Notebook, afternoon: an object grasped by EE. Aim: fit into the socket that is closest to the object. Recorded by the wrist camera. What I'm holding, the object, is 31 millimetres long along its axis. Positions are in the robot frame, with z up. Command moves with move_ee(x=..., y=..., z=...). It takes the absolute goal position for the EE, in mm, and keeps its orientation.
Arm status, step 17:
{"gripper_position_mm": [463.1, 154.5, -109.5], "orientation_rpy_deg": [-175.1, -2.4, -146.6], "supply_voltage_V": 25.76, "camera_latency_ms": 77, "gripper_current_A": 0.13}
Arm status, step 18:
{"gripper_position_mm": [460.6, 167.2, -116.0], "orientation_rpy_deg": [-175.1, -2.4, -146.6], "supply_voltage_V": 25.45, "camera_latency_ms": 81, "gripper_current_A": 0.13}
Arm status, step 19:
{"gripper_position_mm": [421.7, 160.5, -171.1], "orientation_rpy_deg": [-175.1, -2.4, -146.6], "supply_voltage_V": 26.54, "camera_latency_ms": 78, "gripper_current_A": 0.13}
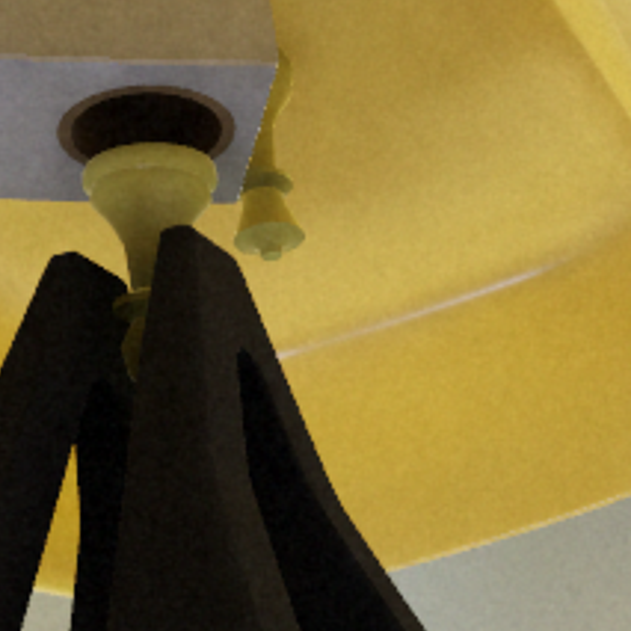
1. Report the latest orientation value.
[-175.1, -2.4, -146.6]

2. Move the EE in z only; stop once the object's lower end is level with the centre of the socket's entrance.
move_ee(x=421.7, y=160.5, z=-174.0)

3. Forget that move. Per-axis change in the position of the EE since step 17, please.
[-41.4, 6.0, -61.6]
